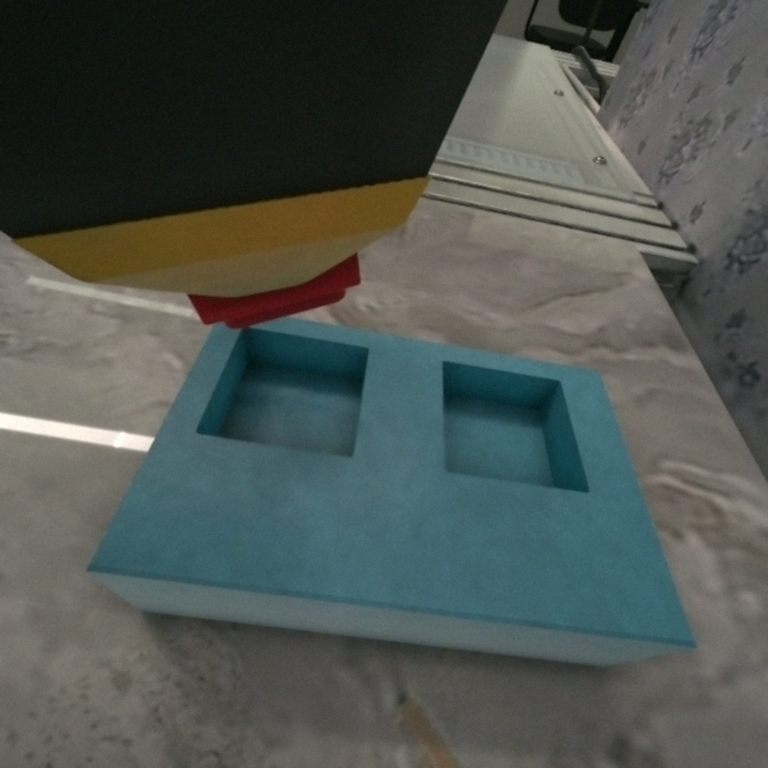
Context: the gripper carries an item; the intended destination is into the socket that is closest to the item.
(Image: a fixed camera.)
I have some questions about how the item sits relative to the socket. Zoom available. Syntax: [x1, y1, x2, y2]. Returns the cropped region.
[80, 190, 400, 510]
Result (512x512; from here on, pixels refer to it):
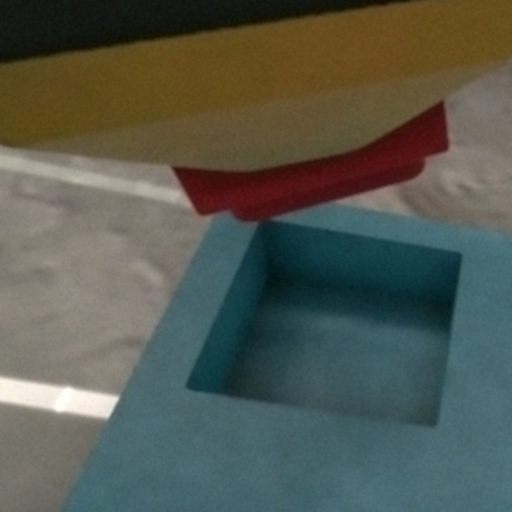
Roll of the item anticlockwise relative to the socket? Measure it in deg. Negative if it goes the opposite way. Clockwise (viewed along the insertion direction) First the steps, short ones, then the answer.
Across its lower end, its midline runs from [222, 165] to [406, 118]
Matched to the socket, that would run from [227, 139] to [408, 143]
So it's rolled about 24° anticlockwise
Answer: 24
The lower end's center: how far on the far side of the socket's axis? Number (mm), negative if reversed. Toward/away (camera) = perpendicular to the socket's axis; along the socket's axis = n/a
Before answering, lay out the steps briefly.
Lower end at [316, 141], socket at [340, 312]
Gap along the axis ≈ 22.3 mm
Pushed straight in, it lands at [321, 250]
Its miss has a component of 62.3 px further from the camera
Scale that way ≈ 4.59 px/mm
Offset = 62.3 / 4.59 = 13.6 mm
Answer: 13.6
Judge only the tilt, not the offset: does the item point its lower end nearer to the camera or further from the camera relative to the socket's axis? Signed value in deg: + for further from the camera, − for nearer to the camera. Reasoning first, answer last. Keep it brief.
Lower end at [316, 141]
10 mm back along its center line: [297, 80]
If it were straight, that would be at [313, 78]
The difference has a component of 1.4 px nearer to the camera
At about 4.28 px/mm, that's 1.4 / 4.28 = 0.3 mm
Its back end leans asin(0.3 / 10) = 2° that way, so its lower end points further from the camera
Answer: 2
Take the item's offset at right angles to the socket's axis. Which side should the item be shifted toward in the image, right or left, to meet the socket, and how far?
Right, 2.6 mm
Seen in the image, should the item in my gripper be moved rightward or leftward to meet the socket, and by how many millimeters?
Rightward, 2.6 mm
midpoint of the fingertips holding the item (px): [288, 93]
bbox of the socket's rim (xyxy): [182, 217, 463, 428]
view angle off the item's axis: 52°
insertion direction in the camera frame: [-0.16, 0.63, 0.76]
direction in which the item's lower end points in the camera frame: [0.04, 0.58, 0.81]
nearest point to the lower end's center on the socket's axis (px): [338, 205]
